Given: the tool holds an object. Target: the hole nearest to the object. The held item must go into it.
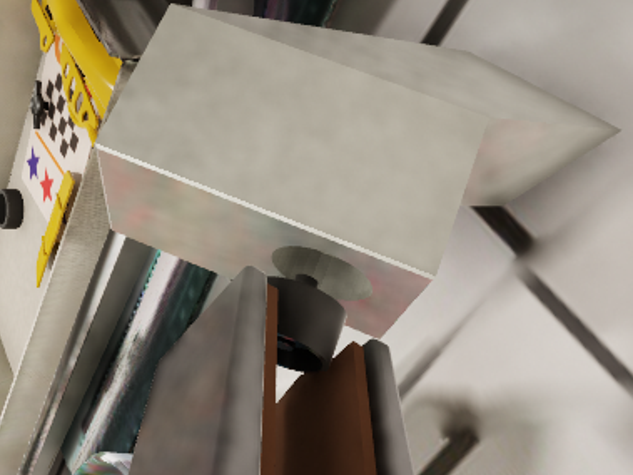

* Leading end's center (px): [306, 280]
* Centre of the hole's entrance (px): [320, 274]
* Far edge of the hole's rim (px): [313, 292]
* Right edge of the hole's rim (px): [371, 293]
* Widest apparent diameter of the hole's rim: 107 px
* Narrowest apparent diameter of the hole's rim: 41 px
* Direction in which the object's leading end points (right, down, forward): [0.38, -0.85, 0.35]
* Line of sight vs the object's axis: 67.2°
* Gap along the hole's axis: 2.7 mm
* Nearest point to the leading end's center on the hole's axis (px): [315, 288]
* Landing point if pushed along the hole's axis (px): [312, 266]
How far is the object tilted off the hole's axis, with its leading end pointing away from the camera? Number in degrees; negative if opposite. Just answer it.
0.5
